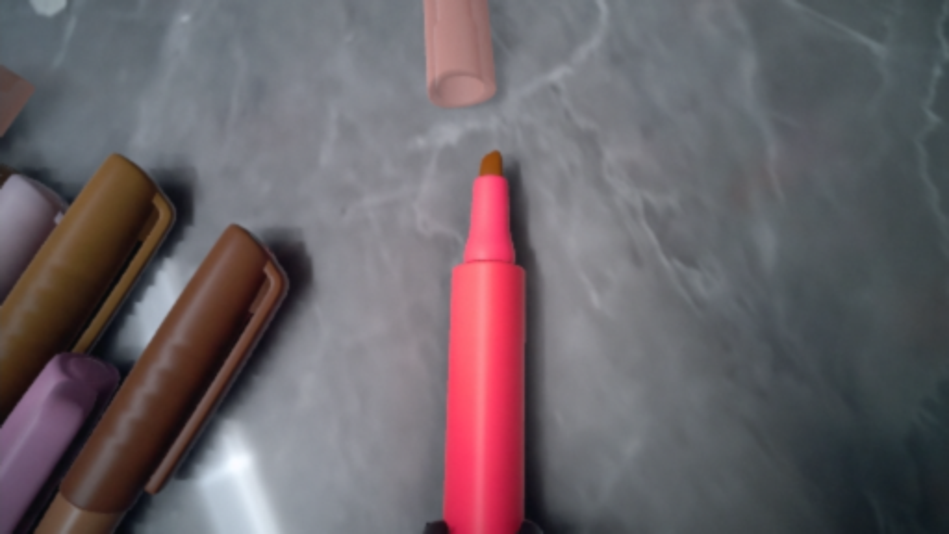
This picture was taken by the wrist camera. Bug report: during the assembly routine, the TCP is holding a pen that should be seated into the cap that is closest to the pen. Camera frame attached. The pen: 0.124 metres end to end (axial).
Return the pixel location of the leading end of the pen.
[493, 149]
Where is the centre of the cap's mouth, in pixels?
[460, 90]
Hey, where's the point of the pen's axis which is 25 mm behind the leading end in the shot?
[491, 261]
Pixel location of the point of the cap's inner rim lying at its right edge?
[483, 88]
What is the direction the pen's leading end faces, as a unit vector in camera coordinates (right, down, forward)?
[0.03, -0.98, 0.19]
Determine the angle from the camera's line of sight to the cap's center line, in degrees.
58
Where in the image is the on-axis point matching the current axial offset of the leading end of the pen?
[464, 152]
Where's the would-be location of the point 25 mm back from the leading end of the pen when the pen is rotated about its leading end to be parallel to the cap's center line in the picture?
[502, 261]
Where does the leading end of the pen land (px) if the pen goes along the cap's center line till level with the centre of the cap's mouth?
[488, 88]
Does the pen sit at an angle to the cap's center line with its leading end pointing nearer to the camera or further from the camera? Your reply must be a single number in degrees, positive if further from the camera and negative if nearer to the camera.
-1
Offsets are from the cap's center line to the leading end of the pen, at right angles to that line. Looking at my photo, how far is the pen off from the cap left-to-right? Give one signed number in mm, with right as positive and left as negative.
+6.4 mm
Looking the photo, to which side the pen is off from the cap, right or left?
Right
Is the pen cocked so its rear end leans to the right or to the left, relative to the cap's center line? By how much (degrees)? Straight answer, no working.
6° left
